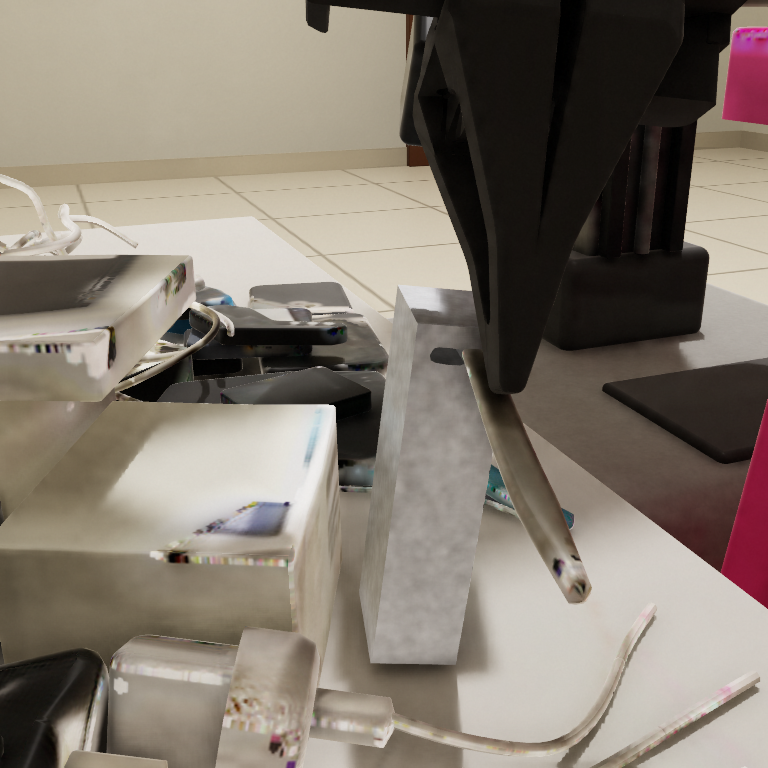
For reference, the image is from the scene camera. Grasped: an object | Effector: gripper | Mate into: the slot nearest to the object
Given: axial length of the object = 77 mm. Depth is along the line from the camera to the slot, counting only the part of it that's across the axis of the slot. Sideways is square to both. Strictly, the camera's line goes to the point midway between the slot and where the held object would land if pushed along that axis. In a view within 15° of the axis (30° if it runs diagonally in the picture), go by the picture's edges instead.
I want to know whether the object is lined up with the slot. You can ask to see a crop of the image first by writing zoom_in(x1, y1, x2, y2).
zoom_in(400, 270, 550, 420)
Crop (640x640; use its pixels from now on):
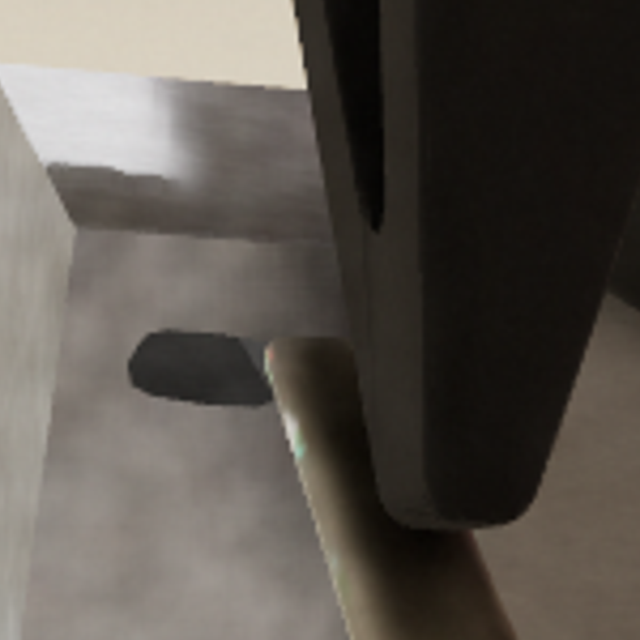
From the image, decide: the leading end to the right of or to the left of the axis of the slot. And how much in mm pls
right, 6 mm
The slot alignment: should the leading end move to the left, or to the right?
left
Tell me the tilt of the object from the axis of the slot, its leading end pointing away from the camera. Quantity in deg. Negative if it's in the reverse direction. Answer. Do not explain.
-13.8
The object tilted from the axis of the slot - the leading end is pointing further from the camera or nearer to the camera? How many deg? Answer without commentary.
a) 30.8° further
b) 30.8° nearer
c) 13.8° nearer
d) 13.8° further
c
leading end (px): [327, 348]
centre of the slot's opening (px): [208, 369]
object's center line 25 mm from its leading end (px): [440, 621]
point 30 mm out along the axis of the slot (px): [320, 571]
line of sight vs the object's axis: 37.1°
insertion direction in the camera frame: [-0.12, -0.36, 0.92]
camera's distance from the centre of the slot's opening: 21.8 cm
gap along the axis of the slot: 2 mm
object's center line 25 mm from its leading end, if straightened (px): [433, 512]
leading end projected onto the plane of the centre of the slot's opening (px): [318, 336]
